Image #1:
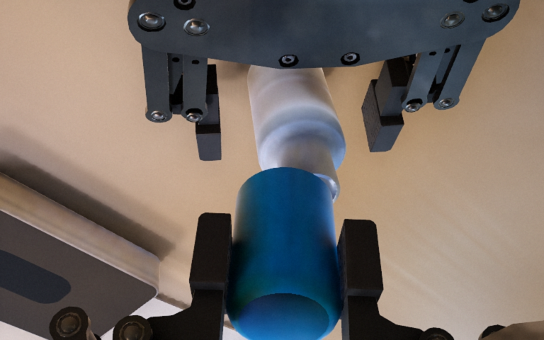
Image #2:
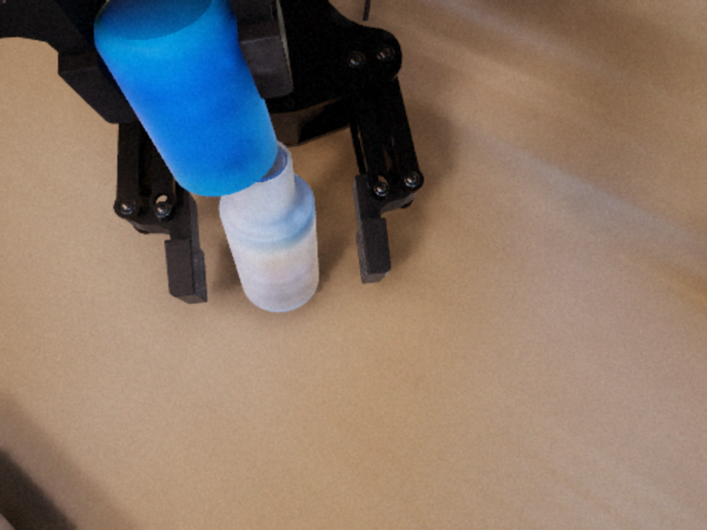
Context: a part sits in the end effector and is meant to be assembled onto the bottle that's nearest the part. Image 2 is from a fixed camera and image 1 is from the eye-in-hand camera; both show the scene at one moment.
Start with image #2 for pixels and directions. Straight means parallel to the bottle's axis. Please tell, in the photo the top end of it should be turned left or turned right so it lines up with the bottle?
right
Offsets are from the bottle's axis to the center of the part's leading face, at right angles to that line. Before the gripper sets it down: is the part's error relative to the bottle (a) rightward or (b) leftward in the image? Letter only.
b
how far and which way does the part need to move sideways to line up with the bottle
7.9 mm right
